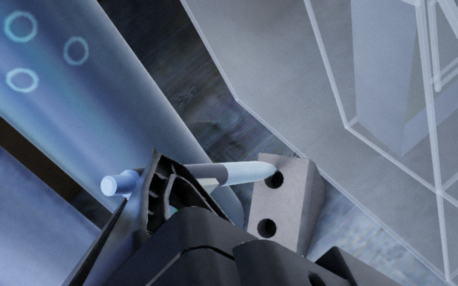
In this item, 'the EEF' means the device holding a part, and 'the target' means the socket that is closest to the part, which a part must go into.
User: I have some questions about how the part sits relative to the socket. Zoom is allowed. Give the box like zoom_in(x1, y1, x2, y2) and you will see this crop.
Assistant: zoom_in(220, 120, 320, 220)
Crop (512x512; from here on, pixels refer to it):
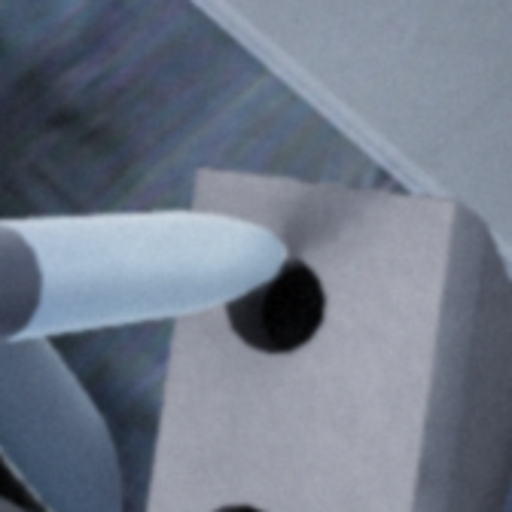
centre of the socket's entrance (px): (275, 303)
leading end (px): (276, 253)
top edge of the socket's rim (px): (274, 253)
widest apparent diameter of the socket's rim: 101 px
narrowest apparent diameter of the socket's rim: 98 px
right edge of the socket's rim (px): (325, 302)
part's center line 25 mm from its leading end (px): (194, 260)
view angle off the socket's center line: 11 degrees
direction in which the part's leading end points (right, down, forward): [0.43, 0.02, 0.90]
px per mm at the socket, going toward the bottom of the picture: 8.9
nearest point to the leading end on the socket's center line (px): (273, 303)
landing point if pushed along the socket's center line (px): (278, 253)
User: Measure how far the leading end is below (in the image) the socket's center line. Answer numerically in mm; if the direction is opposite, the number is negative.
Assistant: -5.6
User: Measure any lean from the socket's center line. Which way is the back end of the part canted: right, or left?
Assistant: It's canted left.
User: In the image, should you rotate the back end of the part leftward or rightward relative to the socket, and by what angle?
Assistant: Rightward, 9°
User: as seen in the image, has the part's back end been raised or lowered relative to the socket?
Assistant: it's been lowered.
